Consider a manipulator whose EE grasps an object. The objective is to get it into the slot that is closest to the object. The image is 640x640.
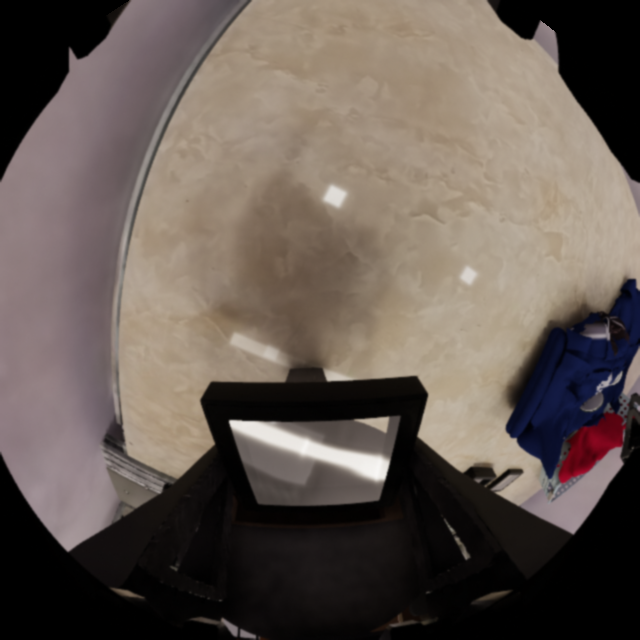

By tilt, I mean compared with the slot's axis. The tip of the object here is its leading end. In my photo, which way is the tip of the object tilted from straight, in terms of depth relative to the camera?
Toward the camera

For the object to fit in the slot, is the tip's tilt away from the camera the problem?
No

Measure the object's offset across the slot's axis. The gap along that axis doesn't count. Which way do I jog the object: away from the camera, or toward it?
toward

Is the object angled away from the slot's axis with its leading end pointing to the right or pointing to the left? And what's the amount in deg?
1° left

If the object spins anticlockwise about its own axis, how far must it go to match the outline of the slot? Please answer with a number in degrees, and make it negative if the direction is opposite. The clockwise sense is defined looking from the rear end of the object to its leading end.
0

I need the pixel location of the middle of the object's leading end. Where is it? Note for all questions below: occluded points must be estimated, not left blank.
(318, 504)

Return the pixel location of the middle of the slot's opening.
(305, 510)

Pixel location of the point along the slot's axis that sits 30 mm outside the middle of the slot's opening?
(300, 483)

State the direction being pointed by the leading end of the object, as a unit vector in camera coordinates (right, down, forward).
[0.02, 0.94, 0.35]

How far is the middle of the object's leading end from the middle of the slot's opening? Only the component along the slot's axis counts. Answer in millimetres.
3.1 mm

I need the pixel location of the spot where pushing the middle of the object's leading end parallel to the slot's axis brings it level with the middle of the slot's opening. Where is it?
(318, 506)

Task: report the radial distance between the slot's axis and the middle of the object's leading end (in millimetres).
6.8
